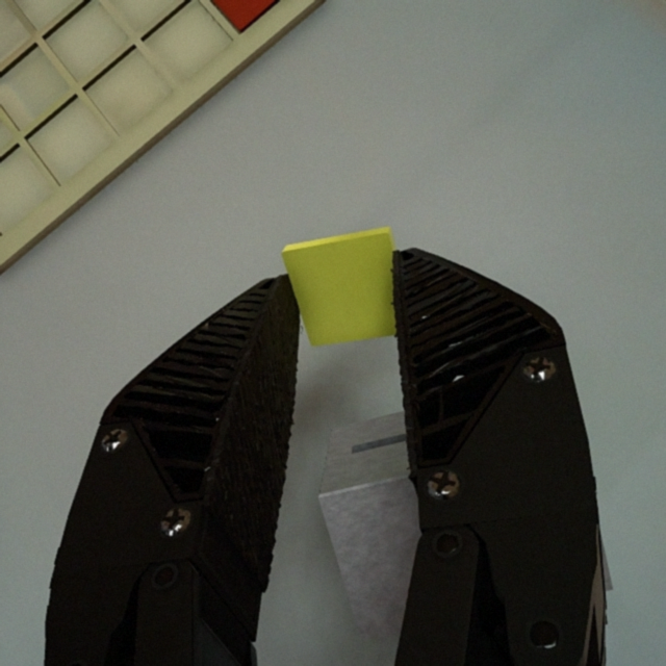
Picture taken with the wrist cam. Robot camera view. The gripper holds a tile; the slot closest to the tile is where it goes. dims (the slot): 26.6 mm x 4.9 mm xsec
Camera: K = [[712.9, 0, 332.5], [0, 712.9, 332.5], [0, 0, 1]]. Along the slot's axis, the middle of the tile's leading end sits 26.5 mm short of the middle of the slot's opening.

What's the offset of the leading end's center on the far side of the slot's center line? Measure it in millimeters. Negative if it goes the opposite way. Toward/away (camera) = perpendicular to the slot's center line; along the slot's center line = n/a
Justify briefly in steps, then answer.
Leading end at x=362, y=336, slot at x=404, y=437
Gap along the axis ≈ 26.5 mm
Pushed straight in, it lands at x=390, y=437
Its miss has a component of 3.8 px farther from the camera
Scale that way ≈ 1.46 px/mm
Offset = 3.8 / 1.46 = 2.6 mm
Answer: +2.6

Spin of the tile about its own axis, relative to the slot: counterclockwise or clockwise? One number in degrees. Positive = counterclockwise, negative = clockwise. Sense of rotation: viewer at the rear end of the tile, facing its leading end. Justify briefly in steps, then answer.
Across its leading end, its midline runs from x=312, y=343 to x=414, y=328
Matched to the slot, that would run from x=311, y=348 to x=413, y=323
So it's rolled about 12° clockwise
Answer: -12

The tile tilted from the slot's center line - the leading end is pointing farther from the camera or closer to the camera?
Farther

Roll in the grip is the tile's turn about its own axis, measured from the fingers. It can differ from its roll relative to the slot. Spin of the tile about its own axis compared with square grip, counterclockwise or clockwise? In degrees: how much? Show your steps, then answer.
Across its leading end, its midline runs from x=312, y=343 to x=414, y=328
Square in the fingers, that would run from x=311, y=345 to x=414, y=326
So it's rolled about 5° clockwise
Answer: 5° clockwise

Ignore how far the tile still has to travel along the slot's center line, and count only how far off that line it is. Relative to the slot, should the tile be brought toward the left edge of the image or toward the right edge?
It should be brought toward the right edge.

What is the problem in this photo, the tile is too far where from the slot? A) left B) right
A

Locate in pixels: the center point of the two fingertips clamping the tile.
x=345, y=275

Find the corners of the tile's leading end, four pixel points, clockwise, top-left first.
x=314, y=339, x=414, y=325, x=413, y=332, x=311, y=346

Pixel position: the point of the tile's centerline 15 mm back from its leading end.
x=346, y=280

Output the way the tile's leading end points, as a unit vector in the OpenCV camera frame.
[0.26, 0.86, 0.44]

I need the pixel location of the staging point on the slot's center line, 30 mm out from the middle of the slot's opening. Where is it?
x=373, y=320

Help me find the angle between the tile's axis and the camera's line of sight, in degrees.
63

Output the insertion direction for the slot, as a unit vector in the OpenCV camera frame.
[0.27, 0.94, 0.19]

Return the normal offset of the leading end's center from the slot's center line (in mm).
4.3
